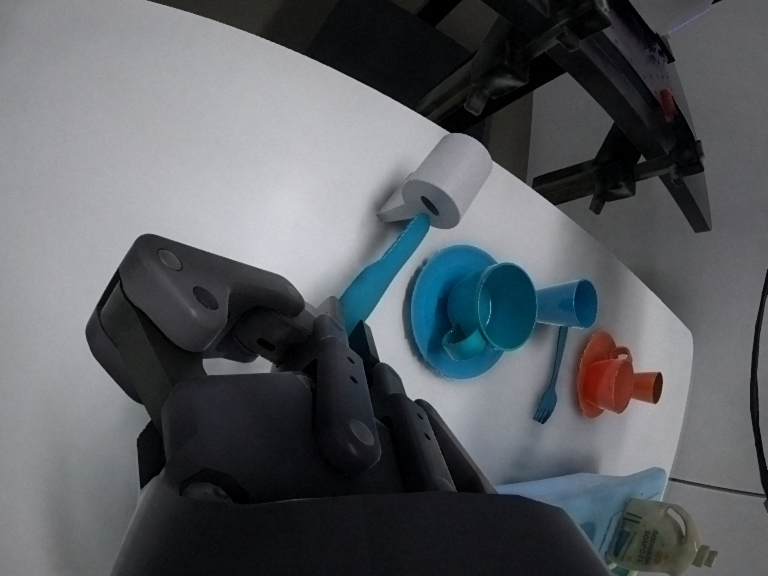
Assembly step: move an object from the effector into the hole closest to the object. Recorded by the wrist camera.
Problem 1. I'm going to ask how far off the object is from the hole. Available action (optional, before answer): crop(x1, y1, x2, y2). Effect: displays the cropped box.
crop(360, 160, 470, 270)
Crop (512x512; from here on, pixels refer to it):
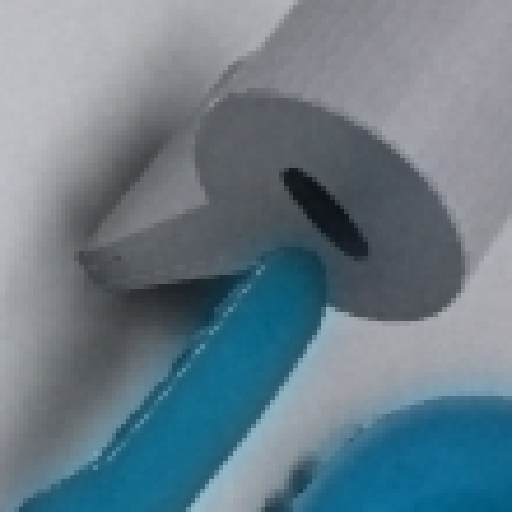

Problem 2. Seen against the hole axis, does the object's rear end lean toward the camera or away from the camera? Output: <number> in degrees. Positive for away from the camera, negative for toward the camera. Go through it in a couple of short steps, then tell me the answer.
If it were straight, the object would be seen about 57° from end-on
It's seen about 46° from end-on
Its rear end leans 57 - 46 = 11° toward the camera, so its leading end points away from the camera
Answer: -11

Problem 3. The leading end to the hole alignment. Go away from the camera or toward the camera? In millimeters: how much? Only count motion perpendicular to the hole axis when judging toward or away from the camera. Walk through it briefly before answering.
Leading end at [314, 260], hole at [325, 213]
Gap along the axis ≈ 2.1 mm
Pushed straight in, it lands at [323, 248]
Its miss has a component of 29.7 px away from the camera
Scale that way ≈ 4.56 px/mm
Offset = 29.7 / 4.56 = 6.5 mm
Answer: Toward, 6.5 mm

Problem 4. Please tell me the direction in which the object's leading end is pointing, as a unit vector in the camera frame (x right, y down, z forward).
[0.51, -0.69, 0.50]

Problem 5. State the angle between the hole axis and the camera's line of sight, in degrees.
56 deg
